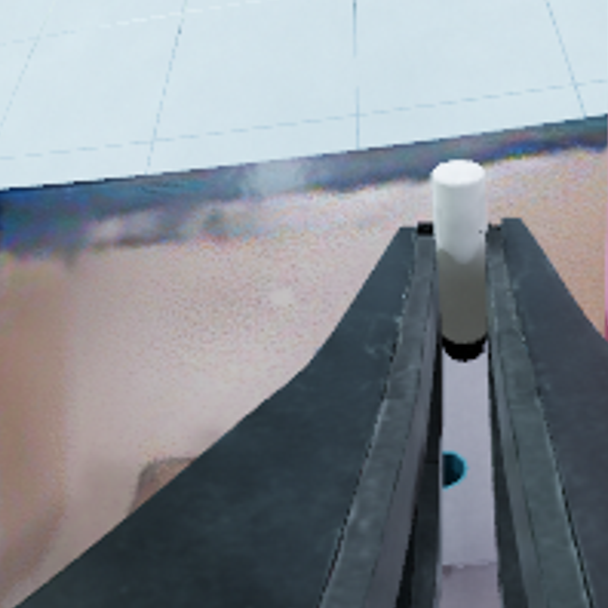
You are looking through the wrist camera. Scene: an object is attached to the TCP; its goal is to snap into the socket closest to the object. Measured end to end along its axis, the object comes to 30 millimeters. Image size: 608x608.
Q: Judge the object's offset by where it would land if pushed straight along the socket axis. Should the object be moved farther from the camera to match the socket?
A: Yes
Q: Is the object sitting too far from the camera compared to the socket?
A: No
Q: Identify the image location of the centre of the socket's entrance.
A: (441, 469)
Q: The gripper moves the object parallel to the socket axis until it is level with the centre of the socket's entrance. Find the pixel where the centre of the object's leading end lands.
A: (467, 495)
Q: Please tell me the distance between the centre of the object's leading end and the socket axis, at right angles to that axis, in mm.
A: 7.5 mm
